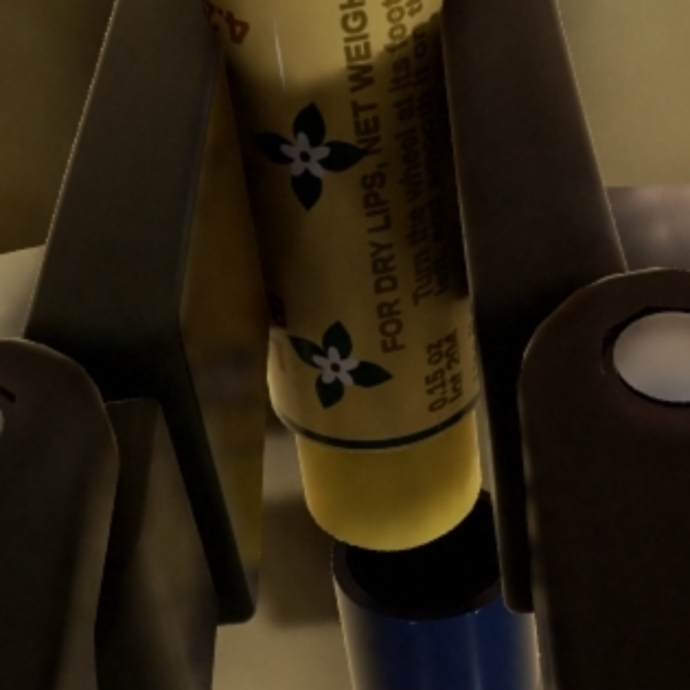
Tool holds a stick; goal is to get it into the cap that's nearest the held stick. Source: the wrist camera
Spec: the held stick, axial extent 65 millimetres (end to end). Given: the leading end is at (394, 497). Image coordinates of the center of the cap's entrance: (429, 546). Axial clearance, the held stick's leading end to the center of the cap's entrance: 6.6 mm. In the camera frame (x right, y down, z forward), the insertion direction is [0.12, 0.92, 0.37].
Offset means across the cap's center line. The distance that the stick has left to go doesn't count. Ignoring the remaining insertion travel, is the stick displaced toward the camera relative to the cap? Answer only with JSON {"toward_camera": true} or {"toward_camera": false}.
{"toward_camera": true}
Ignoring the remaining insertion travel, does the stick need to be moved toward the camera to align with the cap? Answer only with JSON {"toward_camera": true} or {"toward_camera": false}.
{"toward_camera": false}
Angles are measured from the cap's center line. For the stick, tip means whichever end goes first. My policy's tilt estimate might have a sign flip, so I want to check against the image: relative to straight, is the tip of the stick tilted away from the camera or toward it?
The tip is tilted away from the camera.
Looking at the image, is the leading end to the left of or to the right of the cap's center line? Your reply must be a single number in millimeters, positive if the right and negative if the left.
-2
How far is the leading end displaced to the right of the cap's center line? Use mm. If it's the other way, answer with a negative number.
-2
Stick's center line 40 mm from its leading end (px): (334, 25)
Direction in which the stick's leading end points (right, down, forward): [0.11, 0.90, 0.43]
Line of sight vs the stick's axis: 46°
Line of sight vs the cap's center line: 48°
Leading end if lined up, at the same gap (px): (420, 480)
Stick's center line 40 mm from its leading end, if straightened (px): (326, 11)
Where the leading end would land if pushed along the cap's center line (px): (404, 564)
